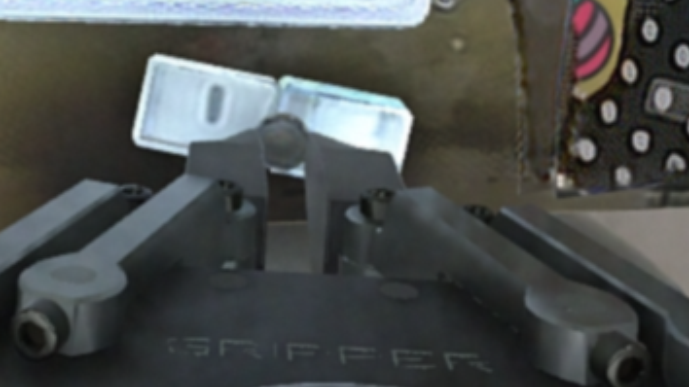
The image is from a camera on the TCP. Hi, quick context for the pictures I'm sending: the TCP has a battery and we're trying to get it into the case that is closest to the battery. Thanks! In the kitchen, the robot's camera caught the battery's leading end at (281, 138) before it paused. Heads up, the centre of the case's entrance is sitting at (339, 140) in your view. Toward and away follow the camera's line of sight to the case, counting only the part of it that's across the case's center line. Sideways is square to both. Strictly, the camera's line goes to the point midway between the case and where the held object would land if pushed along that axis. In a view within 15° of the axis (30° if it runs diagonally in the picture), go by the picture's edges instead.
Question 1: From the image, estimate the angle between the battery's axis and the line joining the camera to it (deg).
19°
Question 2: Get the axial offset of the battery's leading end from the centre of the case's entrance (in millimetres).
4 mm
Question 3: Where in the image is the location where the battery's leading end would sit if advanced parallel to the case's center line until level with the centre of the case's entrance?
(279, 133)
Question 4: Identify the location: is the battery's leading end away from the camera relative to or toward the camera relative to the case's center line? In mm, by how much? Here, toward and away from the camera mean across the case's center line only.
toward, 7 mm
